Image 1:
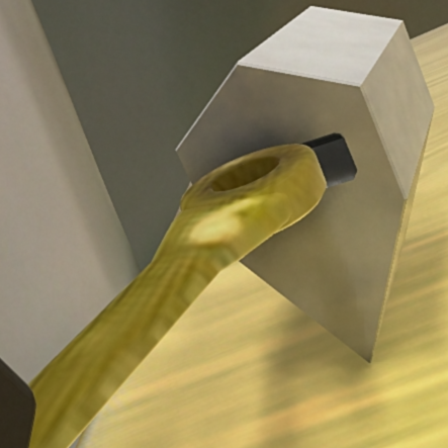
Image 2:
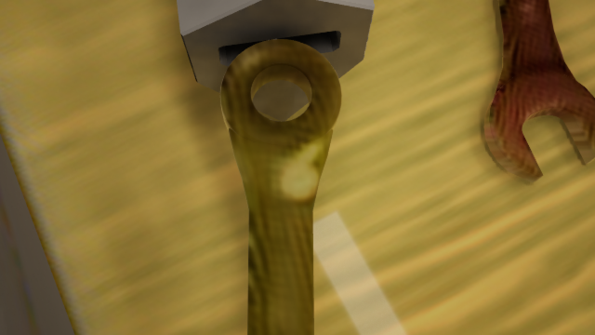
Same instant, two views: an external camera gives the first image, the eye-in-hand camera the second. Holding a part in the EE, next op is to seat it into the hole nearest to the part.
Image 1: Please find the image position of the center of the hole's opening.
(286, 174)
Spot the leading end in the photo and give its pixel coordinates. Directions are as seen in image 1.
(281, 163)
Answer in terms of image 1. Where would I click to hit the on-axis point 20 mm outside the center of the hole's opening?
(250, 226)
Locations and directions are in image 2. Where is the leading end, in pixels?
(280, 45)
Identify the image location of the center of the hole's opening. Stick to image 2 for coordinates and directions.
(279, 49)
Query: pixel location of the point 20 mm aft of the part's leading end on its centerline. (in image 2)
(281, 142)
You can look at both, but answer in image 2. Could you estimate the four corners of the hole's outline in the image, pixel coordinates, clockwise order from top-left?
(216, 47), (341, 29), (339, 50), (221, 67)
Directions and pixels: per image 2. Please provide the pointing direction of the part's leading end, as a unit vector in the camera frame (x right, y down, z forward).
[-0.01, -0.96, 0.29]
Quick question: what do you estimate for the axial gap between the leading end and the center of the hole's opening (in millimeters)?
0
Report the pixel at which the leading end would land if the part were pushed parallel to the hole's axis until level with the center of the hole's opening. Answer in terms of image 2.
(280, 43)
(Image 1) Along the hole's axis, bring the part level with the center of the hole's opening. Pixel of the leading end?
(281, 162)
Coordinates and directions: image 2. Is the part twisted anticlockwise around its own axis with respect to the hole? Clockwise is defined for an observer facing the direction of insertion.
no
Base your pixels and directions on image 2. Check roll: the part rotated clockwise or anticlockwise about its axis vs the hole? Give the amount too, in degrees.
3° clockwise
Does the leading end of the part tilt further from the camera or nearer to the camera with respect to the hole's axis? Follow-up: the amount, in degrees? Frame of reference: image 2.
0°
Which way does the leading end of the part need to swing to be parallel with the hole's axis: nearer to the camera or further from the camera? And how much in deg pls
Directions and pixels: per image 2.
0°
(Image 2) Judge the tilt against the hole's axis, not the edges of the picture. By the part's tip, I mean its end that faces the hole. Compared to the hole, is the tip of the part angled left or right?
Right.
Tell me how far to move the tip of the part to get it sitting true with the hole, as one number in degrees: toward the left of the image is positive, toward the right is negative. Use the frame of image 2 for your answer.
8°
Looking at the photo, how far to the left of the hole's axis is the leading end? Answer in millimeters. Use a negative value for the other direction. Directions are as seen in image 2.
0
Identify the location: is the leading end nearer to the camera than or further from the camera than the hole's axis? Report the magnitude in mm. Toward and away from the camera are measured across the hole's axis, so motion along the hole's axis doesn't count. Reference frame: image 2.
2 mm nearer
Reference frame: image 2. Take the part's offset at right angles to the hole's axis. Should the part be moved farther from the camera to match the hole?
Yes
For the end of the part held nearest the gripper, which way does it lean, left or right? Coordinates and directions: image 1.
left
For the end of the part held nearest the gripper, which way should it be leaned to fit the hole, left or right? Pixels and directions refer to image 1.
right
